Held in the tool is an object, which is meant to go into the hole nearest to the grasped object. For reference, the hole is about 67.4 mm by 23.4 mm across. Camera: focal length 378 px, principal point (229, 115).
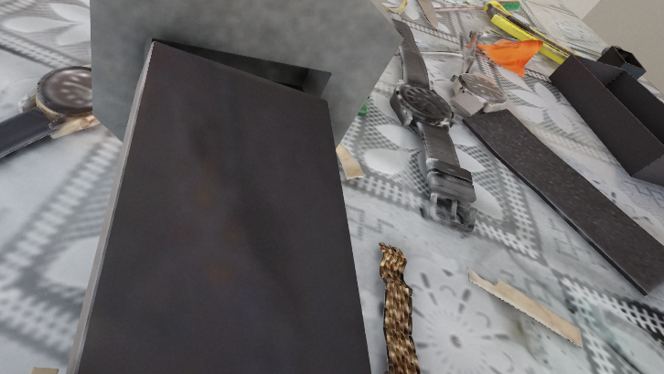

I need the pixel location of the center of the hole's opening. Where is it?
(234, 81)

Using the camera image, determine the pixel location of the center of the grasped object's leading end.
(234, 90)

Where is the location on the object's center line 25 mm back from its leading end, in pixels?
(230, 149)

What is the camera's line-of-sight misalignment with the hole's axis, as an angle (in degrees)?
37

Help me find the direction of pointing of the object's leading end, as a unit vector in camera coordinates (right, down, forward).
[0.05, -0.80, 0.60]

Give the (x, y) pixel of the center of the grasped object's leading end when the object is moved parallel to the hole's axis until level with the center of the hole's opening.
(234, 81)

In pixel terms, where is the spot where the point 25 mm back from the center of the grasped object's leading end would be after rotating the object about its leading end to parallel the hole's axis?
(234, 140)

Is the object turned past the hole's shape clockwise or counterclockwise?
clockwise

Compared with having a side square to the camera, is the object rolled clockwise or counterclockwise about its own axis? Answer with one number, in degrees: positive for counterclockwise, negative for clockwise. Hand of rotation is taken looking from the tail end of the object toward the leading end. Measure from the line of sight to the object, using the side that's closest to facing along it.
-22

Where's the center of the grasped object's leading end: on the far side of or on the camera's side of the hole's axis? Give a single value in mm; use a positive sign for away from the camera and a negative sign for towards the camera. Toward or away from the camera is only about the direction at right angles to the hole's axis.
+0.2

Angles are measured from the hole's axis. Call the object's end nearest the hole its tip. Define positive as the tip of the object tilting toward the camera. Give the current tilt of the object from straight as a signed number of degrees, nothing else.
10

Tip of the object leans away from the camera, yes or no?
No

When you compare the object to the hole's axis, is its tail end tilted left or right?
Left

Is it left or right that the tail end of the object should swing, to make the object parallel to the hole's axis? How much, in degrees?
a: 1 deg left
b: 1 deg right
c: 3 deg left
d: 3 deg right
d
